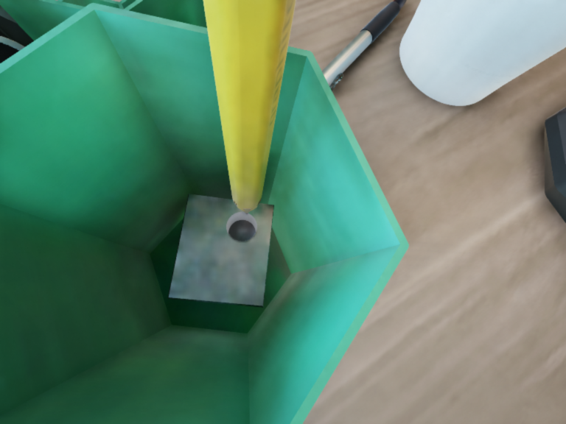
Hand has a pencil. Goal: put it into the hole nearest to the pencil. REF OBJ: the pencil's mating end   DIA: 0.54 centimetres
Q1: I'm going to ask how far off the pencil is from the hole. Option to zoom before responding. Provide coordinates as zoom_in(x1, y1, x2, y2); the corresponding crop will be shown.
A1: zoom_in(190, 180, 290, 280)
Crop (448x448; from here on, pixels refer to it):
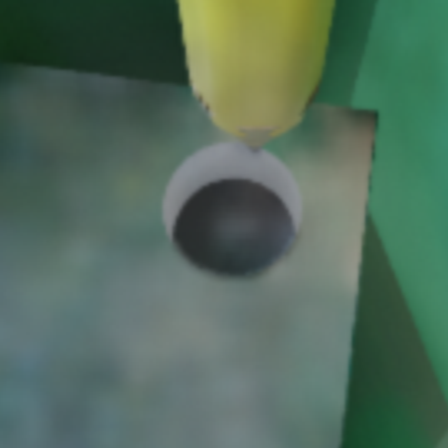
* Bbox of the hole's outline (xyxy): [162, 142, 301, 277]
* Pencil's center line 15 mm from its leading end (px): (255, 81)
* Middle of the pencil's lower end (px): (254, 149)
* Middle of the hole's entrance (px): (232, 208)
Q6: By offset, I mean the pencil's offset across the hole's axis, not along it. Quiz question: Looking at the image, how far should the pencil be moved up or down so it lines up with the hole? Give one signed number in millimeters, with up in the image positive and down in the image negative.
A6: -4 mm
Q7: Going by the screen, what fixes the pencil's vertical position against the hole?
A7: Bring it lower
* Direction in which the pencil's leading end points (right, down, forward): [-0.13, 0.27, 0.95]
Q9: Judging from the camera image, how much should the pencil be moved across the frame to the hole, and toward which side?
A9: 1 mm toward the left
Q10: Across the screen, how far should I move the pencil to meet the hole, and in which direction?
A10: 1 mm to the left
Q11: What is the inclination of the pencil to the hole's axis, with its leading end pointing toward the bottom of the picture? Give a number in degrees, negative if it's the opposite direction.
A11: 1
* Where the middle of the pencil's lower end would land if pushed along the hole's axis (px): (254, 156)
